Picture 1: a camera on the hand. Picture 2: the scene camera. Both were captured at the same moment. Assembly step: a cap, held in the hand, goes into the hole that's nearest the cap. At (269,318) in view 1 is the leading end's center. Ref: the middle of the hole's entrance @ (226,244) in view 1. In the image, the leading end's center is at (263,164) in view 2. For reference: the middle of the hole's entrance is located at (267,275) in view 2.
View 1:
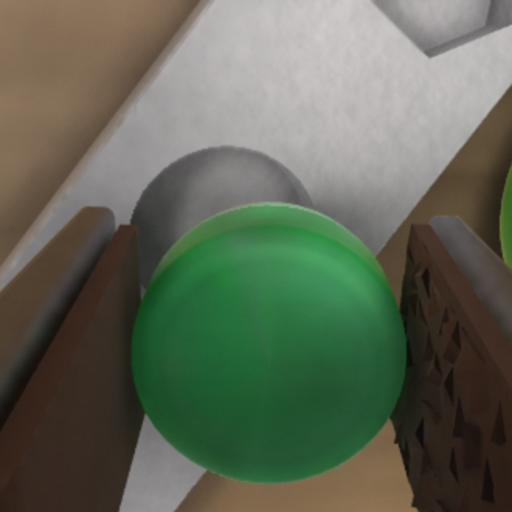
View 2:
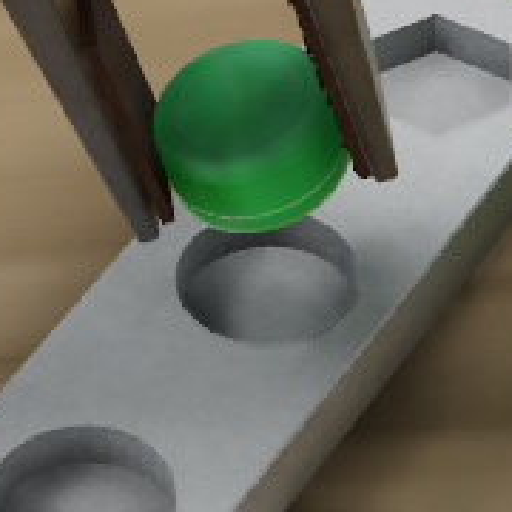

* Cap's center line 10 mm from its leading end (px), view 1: (269,348)
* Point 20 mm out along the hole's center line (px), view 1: (253,278)
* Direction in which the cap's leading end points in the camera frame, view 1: [-0.01, -0.28, 0.96]
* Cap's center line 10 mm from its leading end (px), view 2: (247,123)
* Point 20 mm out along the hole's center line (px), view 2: (263,191)
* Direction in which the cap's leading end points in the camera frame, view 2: [0.31, 0.69, 0.66]
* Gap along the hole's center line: 29.0 mm
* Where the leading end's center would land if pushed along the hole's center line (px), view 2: (268,287)
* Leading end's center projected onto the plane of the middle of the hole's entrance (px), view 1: (226,260)

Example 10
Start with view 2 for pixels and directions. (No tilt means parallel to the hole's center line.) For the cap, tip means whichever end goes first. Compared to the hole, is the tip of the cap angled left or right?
Right.

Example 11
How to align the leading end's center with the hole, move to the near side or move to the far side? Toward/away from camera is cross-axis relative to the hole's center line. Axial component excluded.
Far side

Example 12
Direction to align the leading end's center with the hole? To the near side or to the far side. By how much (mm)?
2.6 mm to the far side

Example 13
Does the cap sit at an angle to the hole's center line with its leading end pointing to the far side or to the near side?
Far side

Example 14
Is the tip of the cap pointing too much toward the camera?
No
